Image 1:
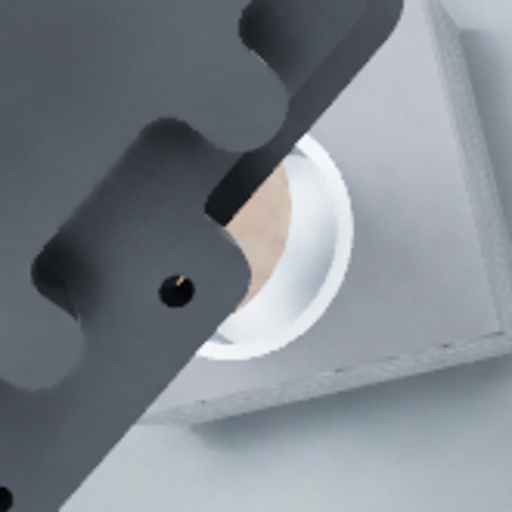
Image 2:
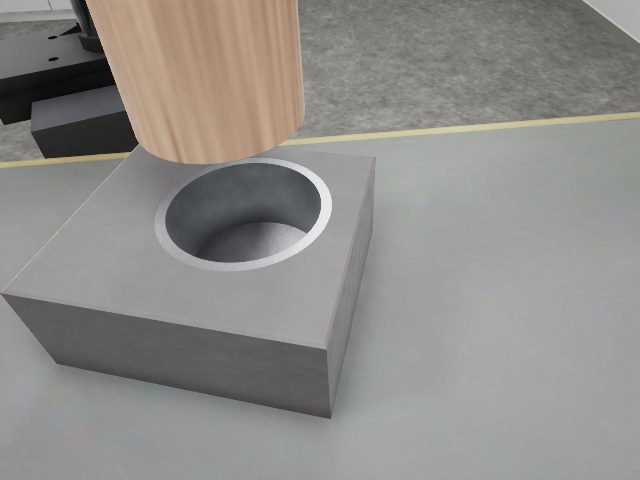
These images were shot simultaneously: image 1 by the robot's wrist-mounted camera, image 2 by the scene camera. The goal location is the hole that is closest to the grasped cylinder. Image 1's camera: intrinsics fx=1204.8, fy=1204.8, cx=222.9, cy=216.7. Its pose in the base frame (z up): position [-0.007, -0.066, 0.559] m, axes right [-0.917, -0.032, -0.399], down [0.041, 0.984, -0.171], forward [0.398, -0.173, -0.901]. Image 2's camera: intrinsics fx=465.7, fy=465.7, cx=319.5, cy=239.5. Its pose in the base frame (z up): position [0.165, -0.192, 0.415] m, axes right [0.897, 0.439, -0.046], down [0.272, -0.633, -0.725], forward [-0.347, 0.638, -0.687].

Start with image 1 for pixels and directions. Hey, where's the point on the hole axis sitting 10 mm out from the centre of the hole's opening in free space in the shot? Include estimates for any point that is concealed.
(213, 227)
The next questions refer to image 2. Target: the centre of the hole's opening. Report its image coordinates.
(243, 206)
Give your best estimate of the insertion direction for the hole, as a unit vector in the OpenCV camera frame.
[0.05, 0.72, 0.69]
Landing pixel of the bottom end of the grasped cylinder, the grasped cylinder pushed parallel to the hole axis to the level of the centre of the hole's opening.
(239, 202)
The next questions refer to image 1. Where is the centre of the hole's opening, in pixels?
(233, 235)
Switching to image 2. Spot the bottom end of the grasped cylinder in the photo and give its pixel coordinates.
(221, 116)
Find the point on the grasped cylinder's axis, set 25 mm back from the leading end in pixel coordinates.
(199, 15)
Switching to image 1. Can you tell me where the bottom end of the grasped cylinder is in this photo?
(184, 216)
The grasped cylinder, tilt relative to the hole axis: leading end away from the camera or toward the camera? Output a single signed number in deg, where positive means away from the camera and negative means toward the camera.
-1
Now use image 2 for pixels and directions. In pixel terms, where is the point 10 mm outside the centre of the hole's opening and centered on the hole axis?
(238, 179)
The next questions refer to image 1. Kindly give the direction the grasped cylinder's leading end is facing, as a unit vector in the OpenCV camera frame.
[0.41, 0.19, 0.89]
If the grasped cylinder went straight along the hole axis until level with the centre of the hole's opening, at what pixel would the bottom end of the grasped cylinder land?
(242, 240)
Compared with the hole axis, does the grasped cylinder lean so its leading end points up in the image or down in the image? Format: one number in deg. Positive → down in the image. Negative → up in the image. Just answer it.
1
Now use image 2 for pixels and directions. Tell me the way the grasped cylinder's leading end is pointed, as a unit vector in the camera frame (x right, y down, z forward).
[0.04, 0.71, 0.70]
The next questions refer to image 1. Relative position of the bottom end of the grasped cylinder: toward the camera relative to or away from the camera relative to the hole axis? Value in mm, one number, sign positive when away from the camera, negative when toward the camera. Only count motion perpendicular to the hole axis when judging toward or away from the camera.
-2.5
